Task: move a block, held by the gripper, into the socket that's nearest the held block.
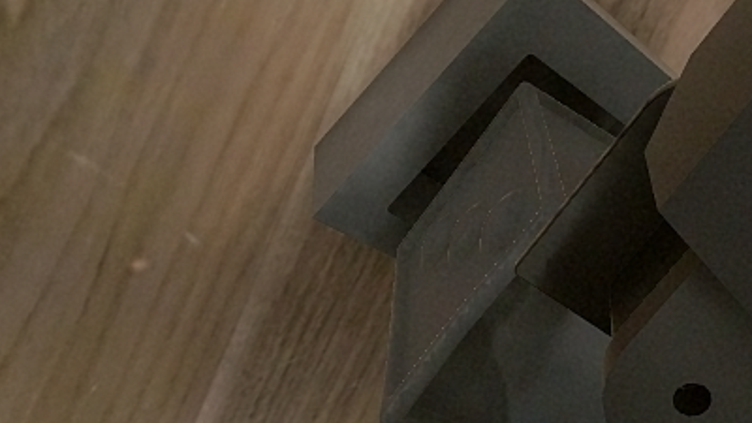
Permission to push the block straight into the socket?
No. Tilt the block's tail end 5 degrees to the right and 8 degrees away from the viewer, pivoting on its leading end. Turn it 6 degrees clockwise, as seen from its tail end. Shift the block 0.7 mm toward the viewer. Then guide it straight in.

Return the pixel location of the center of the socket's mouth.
[534, 182]

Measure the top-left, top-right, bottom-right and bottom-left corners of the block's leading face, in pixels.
[523, 77], [691, 184], [568, 332], [395, 247]

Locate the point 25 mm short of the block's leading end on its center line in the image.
[562, 276]

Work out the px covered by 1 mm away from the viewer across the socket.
2.9

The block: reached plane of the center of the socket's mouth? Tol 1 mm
No

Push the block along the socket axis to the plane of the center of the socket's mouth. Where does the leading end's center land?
[534, 185]
